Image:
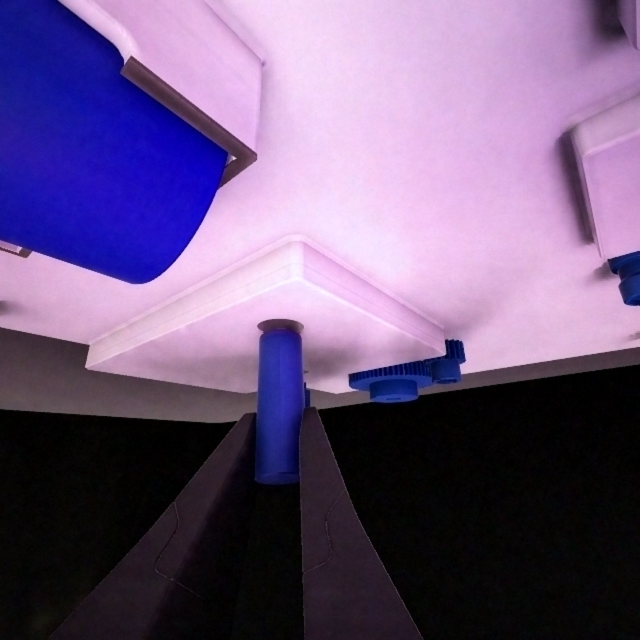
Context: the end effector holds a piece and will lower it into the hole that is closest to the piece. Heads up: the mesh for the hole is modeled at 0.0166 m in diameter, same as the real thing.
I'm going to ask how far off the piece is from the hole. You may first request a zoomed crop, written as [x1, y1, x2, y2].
[110, 270, 360, 520]
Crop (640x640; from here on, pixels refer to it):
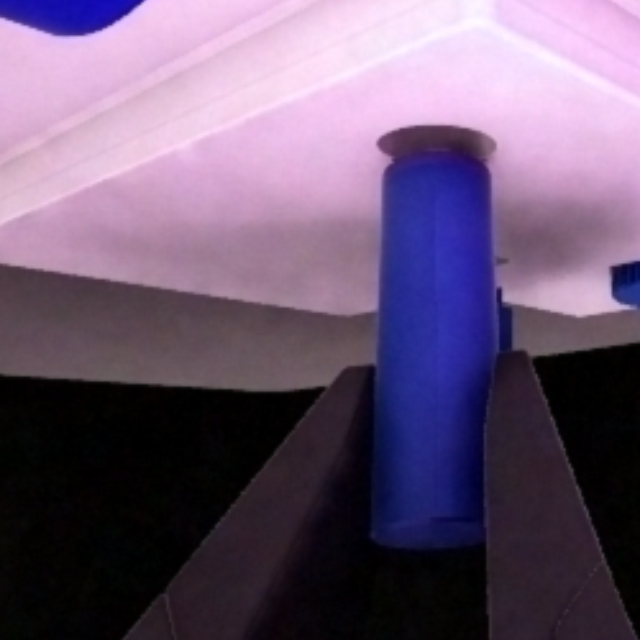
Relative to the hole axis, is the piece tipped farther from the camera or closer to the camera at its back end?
closer
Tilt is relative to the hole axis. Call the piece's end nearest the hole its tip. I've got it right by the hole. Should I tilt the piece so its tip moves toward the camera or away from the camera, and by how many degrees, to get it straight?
Tip toward the camera, 13°
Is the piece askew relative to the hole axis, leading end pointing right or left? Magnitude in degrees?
1° left
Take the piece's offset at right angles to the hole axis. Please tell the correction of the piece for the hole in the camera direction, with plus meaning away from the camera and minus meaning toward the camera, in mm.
-5.0 mm
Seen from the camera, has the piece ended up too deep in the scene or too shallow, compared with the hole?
Too deep
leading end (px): (436,176)
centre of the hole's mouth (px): (437,147)
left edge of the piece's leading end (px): (381,177)
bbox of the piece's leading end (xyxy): [381, 147, 490, 203]
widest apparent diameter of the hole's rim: 118 px
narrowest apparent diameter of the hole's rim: 40 px
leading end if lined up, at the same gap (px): (436,165)
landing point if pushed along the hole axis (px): (437,158)
